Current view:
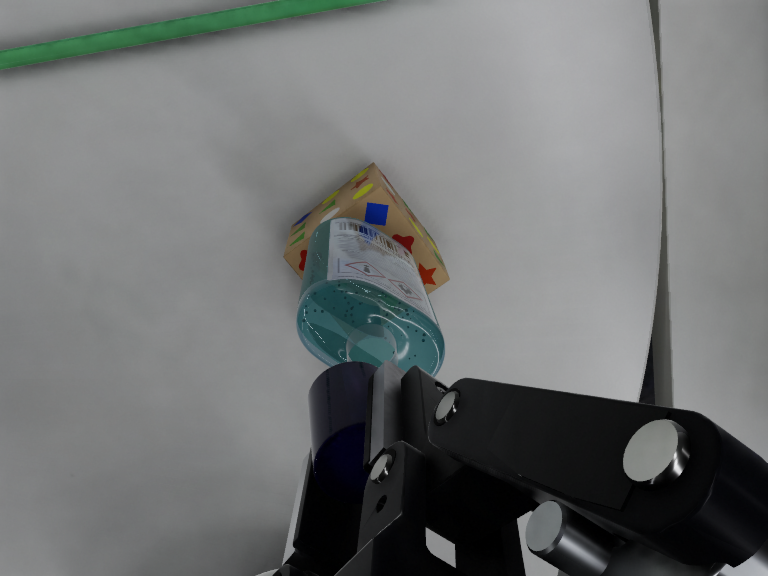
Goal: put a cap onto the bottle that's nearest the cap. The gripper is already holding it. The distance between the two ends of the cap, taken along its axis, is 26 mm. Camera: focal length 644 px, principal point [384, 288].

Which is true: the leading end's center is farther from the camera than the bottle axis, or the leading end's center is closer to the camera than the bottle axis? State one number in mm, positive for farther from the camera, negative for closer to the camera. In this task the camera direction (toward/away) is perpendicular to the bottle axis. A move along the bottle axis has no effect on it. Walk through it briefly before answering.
Leading end at [351, 397], bottle at [370, 347]
Gap along the axis ≈ 32.3 mm
Pushed straight on, it lands at [349, 344]
Its miss has a component of 5.1 px closer to the camera
Scale that way ≈ 2.96 px/mm
Offset = 5.1 / 2.96 = 1.7 mm
Answer: -1.7

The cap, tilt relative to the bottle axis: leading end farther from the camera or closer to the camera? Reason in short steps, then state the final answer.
If it were straight, the cap would be seen about 30° from end-on
It's seen about 36° from end-on
Its back end leans 36 - 30 = 6° farther from the camera, so its leading end points closer to the camera
Answer: closer

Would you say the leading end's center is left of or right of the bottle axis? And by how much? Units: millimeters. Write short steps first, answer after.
Leading end at [351, 397], bottle at [370, 347]
Gap along the axis ≈ 32.3 mm
Pushed straight on, it lands at [349, 344]
Its miss has a component of 21.0 px left
Scale that way ≈ 3.27 px/mm
Offset = 21.0 / 3.27 = 6.4 mm
Answer: left, 6.4 mm

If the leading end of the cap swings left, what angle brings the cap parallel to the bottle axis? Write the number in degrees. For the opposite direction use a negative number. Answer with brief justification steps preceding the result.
Leading end at [351, 397]
20 mm back along its center line: [361, 447]
If it were straight, that would be at [352, 441]
The difference has a component of 8.2 px right
At about 4.35 px/mm, that's 8.2 / 4.35 = 1.9 mm
Its back end leans asin(1.9 / 20) = 5° that way, so its leading end points left
Answer: -5

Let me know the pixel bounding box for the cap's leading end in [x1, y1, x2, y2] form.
[307, 360, 393, 432]

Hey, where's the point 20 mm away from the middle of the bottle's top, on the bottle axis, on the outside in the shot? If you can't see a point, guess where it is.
[373, 378]
